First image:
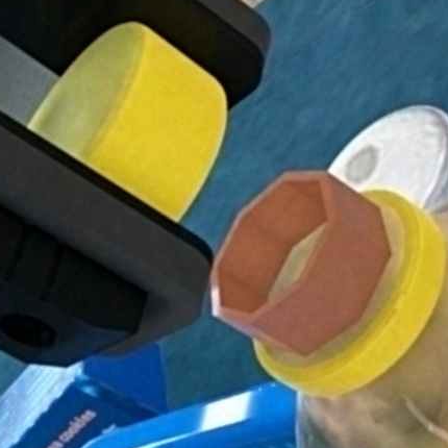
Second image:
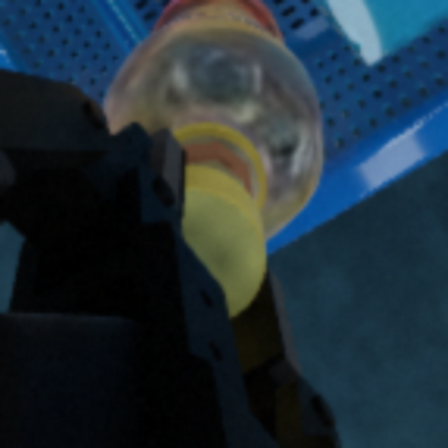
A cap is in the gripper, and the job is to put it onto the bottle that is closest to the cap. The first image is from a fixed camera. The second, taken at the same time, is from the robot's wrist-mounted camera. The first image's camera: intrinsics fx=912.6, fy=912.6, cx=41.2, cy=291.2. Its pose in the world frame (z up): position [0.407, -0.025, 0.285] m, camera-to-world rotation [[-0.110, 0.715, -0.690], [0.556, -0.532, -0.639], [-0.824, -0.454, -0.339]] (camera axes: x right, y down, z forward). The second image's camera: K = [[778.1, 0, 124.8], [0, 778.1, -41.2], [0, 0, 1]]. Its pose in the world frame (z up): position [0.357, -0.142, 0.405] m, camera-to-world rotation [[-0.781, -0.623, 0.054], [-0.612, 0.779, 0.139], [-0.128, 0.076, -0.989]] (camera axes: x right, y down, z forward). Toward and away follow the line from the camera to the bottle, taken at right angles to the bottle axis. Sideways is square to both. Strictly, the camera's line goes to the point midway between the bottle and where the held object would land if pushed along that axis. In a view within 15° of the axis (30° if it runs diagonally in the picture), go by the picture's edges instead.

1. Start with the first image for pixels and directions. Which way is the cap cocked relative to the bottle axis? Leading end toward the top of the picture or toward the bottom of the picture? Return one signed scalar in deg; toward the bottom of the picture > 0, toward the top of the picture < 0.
1.9

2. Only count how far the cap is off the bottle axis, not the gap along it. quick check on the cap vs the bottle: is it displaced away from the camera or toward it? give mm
toward the camera, 2.2 mm

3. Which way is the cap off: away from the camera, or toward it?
toward
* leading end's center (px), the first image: [149, 183]
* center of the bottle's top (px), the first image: [268, 244]
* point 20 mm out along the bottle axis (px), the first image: [150, 170]
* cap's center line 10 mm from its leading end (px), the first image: [85, 140]
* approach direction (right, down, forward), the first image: [0.82, 0.45, 0.34]
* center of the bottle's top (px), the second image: [206, 201]
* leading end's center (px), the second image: [194, 228]
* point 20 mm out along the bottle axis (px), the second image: [203, 237]
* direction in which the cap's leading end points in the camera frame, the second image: [0.13, -0.11, 0.99]
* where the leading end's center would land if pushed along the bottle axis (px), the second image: [197, 194]
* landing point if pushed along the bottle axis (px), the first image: [268, 259]
